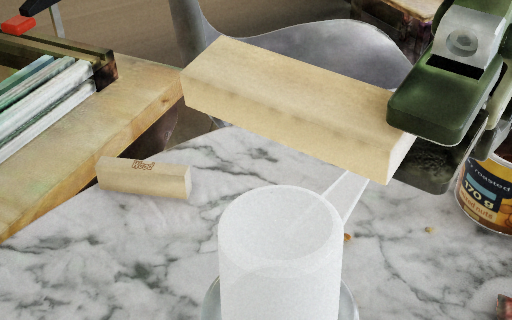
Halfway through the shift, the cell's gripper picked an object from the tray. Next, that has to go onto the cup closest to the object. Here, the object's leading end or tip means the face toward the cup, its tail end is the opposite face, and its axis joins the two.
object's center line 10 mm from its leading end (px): (296, 97)
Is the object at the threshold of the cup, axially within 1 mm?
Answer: no
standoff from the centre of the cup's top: 34.4 mm
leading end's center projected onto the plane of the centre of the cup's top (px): (294, 197)
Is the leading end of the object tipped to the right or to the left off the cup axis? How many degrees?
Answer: right, 2.2°
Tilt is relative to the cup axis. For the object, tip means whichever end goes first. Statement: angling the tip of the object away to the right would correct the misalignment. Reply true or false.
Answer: false
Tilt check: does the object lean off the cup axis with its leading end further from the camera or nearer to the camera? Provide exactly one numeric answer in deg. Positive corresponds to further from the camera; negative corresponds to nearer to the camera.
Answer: 8.9
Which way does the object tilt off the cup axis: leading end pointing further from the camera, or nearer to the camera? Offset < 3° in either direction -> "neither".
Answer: further
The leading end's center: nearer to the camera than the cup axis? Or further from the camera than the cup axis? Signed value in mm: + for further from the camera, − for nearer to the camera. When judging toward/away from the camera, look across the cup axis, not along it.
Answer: 12.5
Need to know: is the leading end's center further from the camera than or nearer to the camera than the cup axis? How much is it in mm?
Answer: further, 12.5 mm
